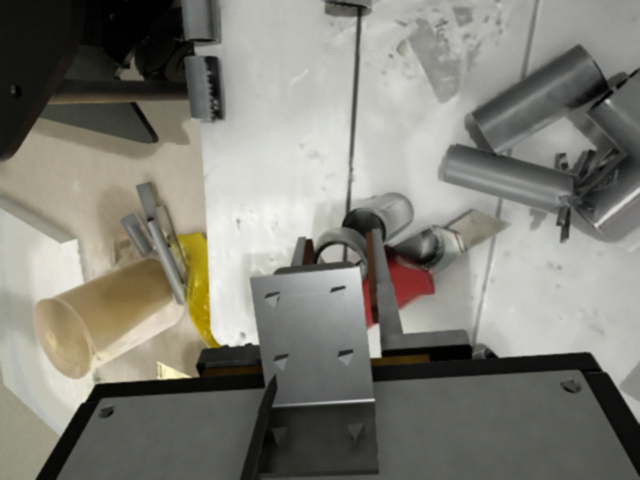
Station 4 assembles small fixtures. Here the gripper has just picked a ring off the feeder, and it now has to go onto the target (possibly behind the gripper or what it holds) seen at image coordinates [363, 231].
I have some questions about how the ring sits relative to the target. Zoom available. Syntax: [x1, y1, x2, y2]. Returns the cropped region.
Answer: [300, 180, 430, 310]
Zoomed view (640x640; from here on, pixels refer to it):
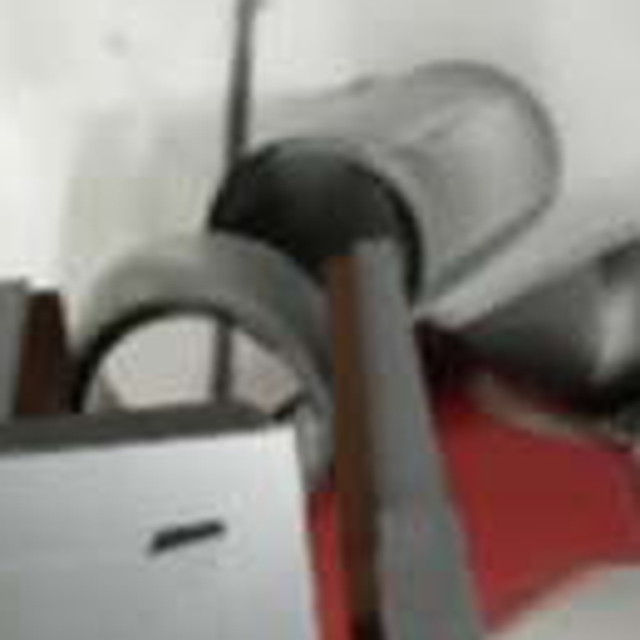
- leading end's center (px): (207, 346)
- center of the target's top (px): (311, 252)
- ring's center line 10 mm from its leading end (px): (202, 386)
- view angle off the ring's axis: 23.1°
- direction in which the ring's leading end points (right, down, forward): [0.09, -0.37, 0.93]
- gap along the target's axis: 17.7 mm
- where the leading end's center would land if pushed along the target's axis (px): (273, 296)
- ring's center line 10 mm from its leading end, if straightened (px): (166, 377)
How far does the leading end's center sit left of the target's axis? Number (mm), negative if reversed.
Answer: 4.2
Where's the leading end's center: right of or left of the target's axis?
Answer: left
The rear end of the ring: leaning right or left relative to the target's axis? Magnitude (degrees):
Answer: 20.7° right
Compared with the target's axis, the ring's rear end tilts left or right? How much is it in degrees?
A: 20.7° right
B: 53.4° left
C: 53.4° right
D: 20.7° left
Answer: A
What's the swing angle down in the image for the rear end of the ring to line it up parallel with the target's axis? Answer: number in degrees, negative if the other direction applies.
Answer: -3.3
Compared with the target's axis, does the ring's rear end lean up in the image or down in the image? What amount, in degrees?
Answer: 3.3° down
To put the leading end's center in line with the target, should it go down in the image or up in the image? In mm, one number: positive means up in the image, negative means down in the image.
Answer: 5.6
